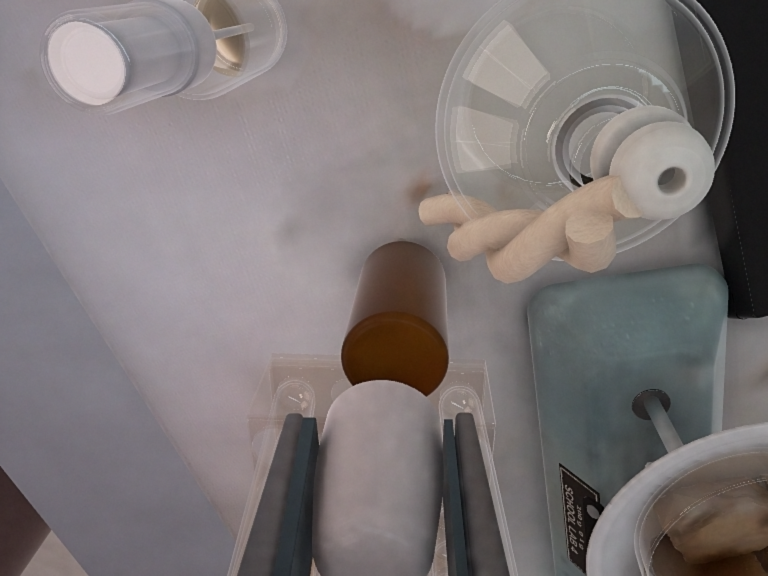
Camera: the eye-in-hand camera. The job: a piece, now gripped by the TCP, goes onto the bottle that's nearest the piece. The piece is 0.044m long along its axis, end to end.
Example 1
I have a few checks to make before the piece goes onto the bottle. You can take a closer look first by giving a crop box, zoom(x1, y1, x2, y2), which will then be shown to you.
zoom(190, 106, 660, 576)
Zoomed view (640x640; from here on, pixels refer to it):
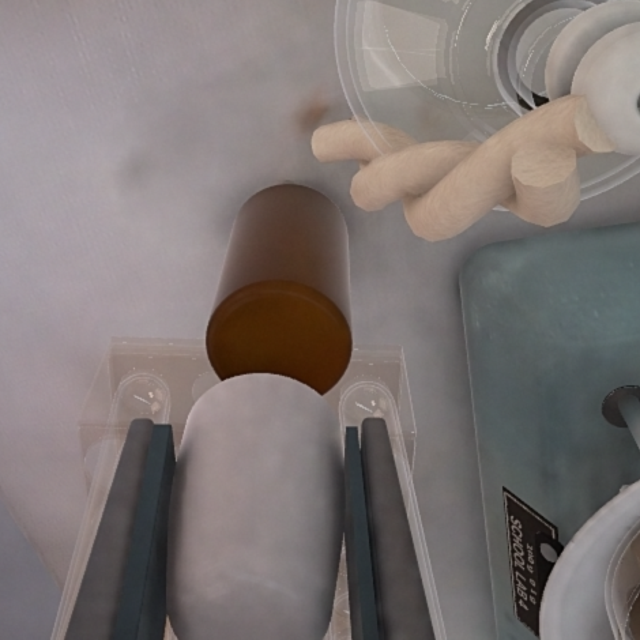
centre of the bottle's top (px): x=279, y=352
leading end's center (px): x=263, y=438
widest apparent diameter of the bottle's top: 139 px
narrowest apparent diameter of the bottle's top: 118 px
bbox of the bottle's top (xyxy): [210, 290, 348, 409]
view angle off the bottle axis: 33°
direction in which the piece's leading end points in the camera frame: [0.05, -0.42, 0.90]
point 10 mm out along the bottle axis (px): x=277, y=379
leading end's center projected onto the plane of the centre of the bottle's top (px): x=269, y=363

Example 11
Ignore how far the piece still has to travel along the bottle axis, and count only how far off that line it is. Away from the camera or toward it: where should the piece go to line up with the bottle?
Toward it

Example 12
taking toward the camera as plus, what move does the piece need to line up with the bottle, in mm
+3 mm

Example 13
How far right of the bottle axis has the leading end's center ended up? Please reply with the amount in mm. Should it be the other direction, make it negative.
-2

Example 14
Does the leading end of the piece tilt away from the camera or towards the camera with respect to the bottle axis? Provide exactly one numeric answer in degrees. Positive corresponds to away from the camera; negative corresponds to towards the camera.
1
